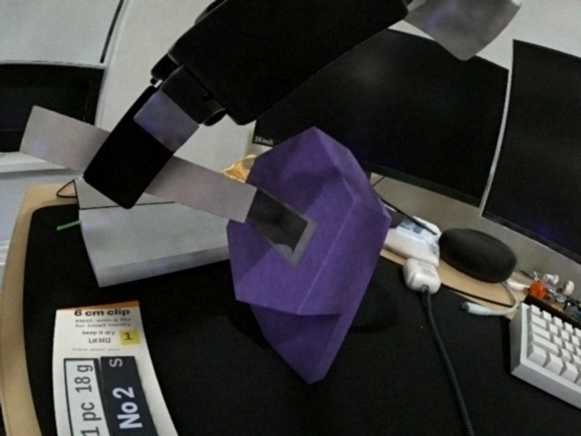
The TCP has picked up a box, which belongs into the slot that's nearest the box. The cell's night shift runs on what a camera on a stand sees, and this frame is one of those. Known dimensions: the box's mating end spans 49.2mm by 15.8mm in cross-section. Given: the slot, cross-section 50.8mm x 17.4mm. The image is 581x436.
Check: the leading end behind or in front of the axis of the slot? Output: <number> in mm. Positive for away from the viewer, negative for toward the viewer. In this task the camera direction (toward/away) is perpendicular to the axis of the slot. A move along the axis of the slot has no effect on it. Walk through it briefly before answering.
Leading end at (229,195), slot at (271,218)
Gap along the axis ≈ 19.2 mm
Pushed straight in, it lands at (260,205)
Its miss has a component of 13.7 px away from the viewer
Scale that way ≈ 1.05 px/mm
Offset = 13.7 / 1.05 = 13.0 mm
=> 13.0
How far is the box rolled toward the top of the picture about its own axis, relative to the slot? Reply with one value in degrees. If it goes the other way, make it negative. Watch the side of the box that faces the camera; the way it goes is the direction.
8
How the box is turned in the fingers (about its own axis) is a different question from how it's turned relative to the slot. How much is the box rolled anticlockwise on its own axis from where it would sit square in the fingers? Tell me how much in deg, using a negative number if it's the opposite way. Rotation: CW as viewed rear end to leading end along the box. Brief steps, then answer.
Across its leading end, its midline runs from (223,210) to (234,180)
Square in the fingers, that would run from (222,209) to (236,181)
So it's rolled about 13° anticlockwise
=> 13
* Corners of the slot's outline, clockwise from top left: (256,187), (308,221), (290,258), (244,215)
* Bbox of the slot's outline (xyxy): [244, 187, 308, 258]
